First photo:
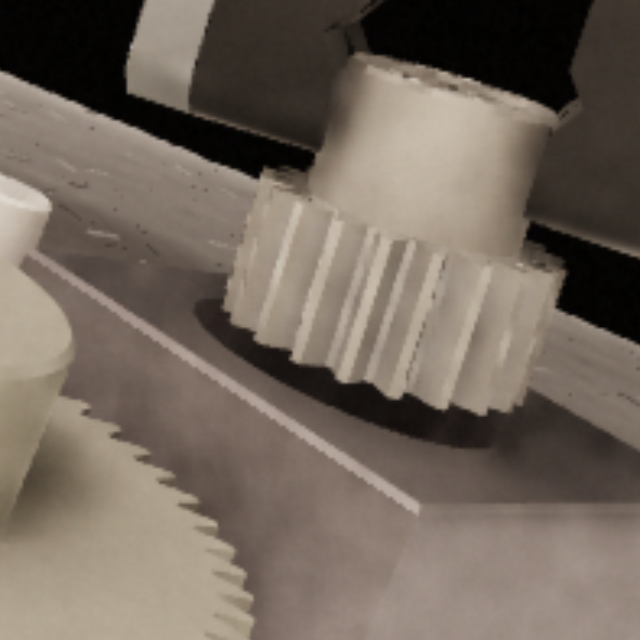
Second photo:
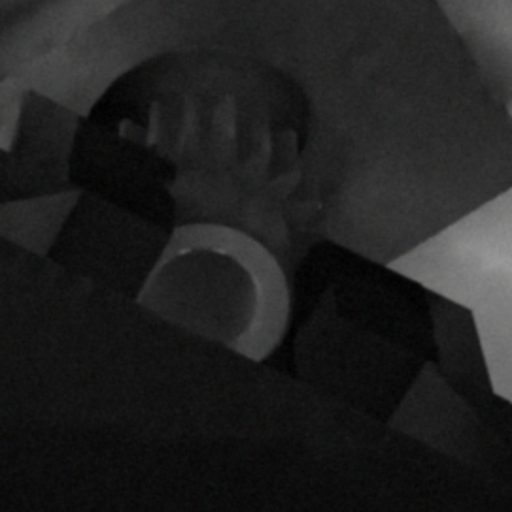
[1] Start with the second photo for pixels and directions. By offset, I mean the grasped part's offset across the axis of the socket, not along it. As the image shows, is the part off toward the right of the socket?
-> No

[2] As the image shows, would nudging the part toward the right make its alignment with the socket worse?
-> No

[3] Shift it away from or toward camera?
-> Toward

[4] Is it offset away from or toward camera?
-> Away

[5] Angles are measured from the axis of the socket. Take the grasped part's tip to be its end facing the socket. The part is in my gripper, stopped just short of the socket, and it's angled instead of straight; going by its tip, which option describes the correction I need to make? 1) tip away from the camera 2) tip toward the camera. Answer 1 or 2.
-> 2

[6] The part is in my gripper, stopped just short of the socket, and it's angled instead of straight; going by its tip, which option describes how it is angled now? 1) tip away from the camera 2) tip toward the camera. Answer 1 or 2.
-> 1

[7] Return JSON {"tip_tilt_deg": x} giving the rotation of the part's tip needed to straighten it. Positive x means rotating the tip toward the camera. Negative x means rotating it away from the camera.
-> {"tip_tilt_deg": 2}

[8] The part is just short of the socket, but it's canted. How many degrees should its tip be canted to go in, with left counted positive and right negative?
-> +5°

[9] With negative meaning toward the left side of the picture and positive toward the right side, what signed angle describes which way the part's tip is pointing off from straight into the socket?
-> +5°
